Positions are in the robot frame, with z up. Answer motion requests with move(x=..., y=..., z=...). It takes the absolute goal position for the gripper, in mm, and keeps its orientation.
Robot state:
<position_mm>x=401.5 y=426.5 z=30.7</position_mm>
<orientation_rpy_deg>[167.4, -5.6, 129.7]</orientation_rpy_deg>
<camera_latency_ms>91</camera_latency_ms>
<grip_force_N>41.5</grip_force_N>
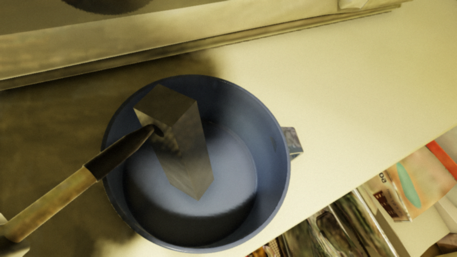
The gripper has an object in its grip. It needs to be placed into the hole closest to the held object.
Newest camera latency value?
91 ms
